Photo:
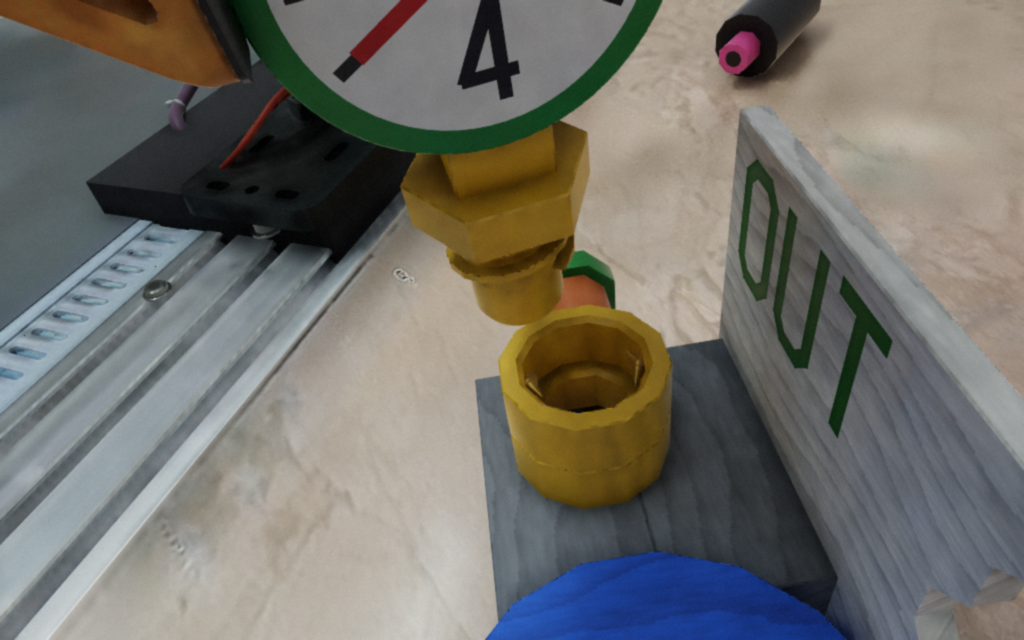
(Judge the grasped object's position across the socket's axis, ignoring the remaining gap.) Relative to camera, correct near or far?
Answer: Near
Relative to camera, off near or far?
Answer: Far
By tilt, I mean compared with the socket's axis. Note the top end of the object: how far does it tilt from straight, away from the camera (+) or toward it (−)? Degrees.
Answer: -7.1°
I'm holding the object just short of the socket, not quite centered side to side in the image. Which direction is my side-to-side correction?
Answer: Rightward.
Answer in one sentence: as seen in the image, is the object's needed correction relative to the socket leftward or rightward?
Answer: Its needed correction is rightward.
